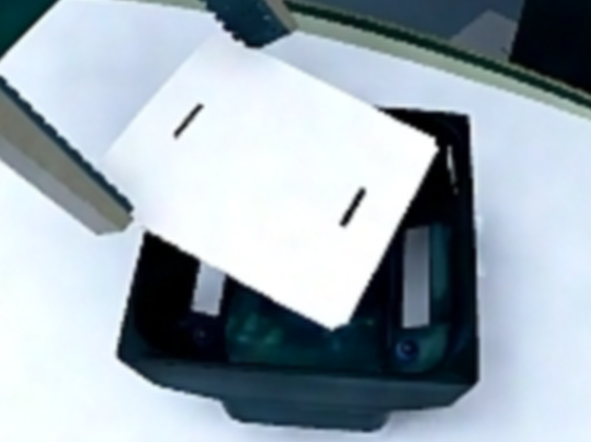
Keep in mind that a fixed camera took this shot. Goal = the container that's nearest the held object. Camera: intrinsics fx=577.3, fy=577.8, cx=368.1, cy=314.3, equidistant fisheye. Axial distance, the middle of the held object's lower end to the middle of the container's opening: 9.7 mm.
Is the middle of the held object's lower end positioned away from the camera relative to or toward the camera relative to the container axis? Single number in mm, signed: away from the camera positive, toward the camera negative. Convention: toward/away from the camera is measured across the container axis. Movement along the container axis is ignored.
14
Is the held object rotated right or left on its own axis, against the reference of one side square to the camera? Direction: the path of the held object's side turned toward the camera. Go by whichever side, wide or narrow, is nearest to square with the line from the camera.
left
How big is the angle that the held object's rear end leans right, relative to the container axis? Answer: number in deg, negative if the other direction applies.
11
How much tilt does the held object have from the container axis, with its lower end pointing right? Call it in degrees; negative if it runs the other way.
-11
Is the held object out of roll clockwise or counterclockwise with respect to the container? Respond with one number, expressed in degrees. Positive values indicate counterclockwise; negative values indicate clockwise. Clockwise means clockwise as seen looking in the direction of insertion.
-22
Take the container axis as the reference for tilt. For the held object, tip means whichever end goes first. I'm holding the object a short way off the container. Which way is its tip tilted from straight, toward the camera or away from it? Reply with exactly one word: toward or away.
away
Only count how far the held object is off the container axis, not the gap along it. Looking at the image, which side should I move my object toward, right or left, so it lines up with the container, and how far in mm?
Right, 8 mm
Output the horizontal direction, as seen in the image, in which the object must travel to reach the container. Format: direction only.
right
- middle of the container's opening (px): (307, 218)
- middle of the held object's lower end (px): (267, 163)
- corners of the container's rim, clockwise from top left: (188, 106), (463, 117), (471, 376), (122, 352)
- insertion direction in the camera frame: [-0.03, 0.40, 0.92]
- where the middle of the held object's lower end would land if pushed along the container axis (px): (271, 184)
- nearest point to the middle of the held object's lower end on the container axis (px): (305, 198)
